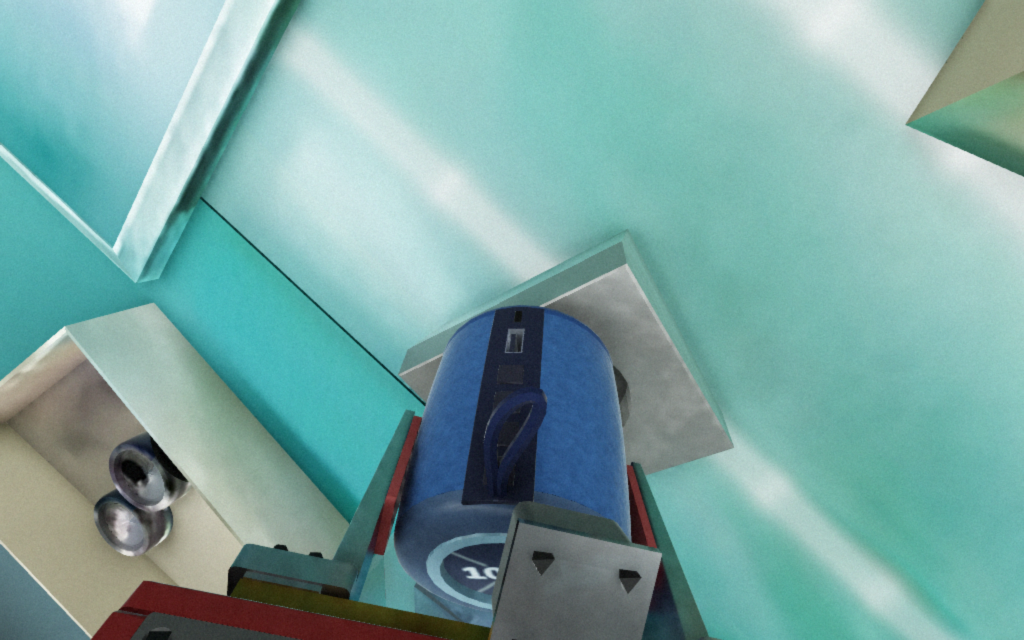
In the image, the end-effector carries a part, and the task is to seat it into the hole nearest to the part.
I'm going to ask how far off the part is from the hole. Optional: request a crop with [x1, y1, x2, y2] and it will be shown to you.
[370, 150, 760, 540]
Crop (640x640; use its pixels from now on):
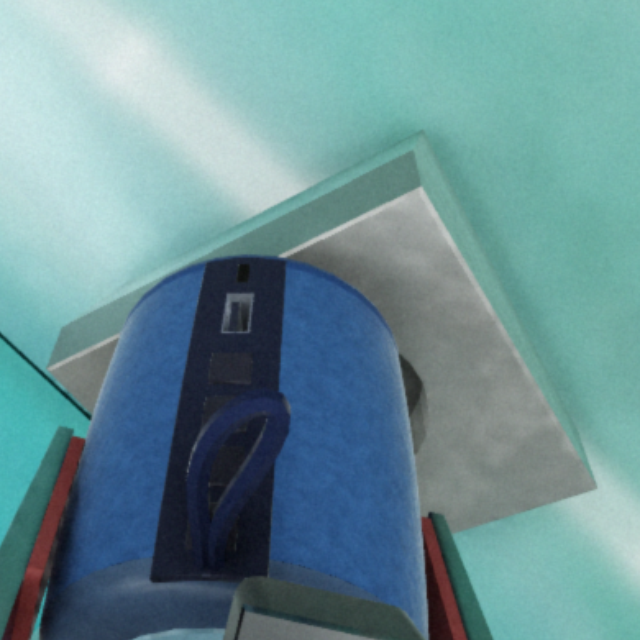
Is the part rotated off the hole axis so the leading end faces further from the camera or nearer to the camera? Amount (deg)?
nearer, 3°
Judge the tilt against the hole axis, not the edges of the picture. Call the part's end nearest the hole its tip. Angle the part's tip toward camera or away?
away
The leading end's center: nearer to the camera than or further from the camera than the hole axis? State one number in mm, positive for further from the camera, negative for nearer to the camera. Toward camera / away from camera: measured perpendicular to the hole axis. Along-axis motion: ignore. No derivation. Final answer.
-28.4
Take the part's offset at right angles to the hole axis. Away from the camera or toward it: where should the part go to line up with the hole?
Away from it
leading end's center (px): (257, 361)
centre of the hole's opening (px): (297, 418)
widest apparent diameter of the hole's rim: 260 px
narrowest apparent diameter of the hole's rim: 186 px
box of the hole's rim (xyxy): [170, 315, 429, 503]
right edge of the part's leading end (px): (397, 369)
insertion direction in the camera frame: [0.08, -0.58, 0.81]
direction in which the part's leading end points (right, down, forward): [0.08, -0.63, 0.77]
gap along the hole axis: 8.0 mm
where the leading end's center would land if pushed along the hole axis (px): (259, 342)
